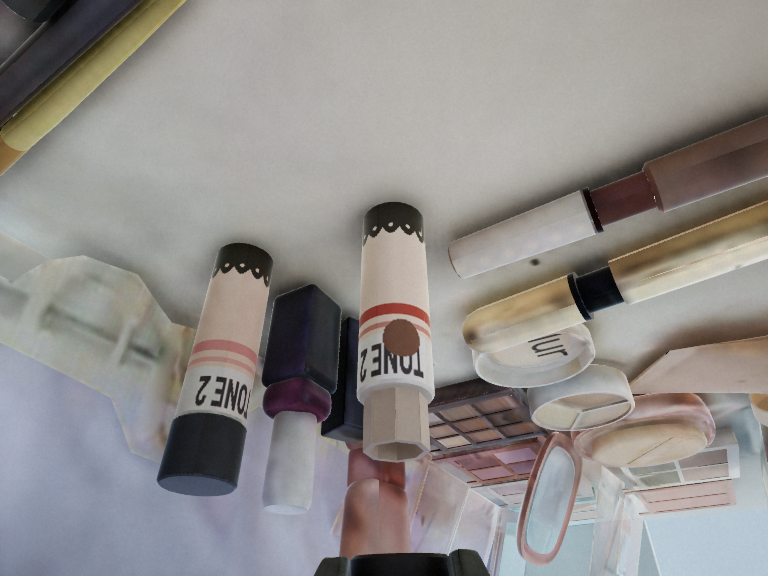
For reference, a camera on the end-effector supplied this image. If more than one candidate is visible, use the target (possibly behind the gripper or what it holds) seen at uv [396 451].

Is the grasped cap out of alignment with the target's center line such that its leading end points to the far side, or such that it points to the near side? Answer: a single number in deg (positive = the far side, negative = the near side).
-6
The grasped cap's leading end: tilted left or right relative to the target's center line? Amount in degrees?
left, 1°
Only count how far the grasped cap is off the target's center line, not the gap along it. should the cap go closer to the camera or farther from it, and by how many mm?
farther from the camera, 3 mm
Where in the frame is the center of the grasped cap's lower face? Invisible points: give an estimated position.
(399, 555)
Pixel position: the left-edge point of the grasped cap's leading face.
(349, 556)
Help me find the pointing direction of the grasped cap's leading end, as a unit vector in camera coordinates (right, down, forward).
[-0.02, -0.86, 0.51]
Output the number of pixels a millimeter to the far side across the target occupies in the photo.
1.5
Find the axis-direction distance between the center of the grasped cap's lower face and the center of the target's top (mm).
22 mm
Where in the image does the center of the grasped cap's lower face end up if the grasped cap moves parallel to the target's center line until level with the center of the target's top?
(398, 446)
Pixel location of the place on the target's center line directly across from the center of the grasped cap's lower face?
(397, 558)
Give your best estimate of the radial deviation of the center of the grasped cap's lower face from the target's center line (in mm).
3 mm
